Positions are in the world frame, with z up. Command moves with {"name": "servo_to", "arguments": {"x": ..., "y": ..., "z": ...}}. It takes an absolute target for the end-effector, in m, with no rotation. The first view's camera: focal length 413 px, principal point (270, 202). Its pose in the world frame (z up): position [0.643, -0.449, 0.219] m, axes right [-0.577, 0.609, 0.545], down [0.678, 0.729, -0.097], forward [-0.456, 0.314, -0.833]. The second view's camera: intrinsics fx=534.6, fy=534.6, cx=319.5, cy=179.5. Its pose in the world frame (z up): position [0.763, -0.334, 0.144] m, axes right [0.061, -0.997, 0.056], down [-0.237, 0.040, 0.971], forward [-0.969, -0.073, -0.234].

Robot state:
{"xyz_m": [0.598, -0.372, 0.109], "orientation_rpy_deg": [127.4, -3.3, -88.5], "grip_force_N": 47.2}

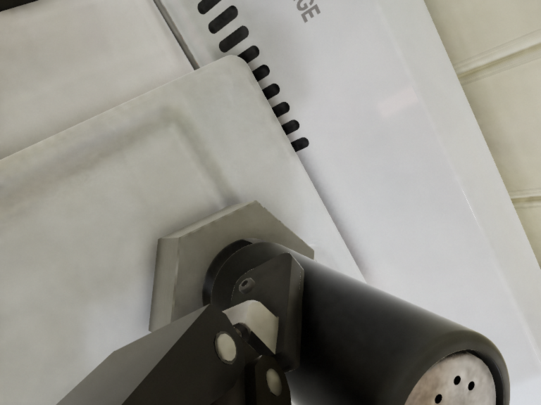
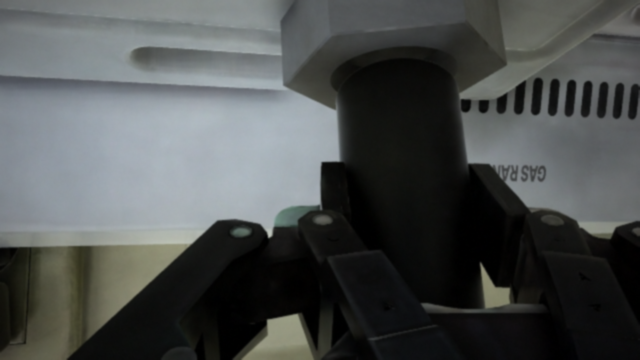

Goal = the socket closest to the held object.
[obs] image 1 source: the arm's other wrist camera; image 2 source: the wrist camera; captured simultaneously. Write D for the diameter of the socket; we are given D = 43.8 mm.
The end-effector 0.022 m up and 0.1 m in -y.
{"name": "servo_to", "arguments": {"x": 0.598, "y": -0.472, "z": 0.131}}
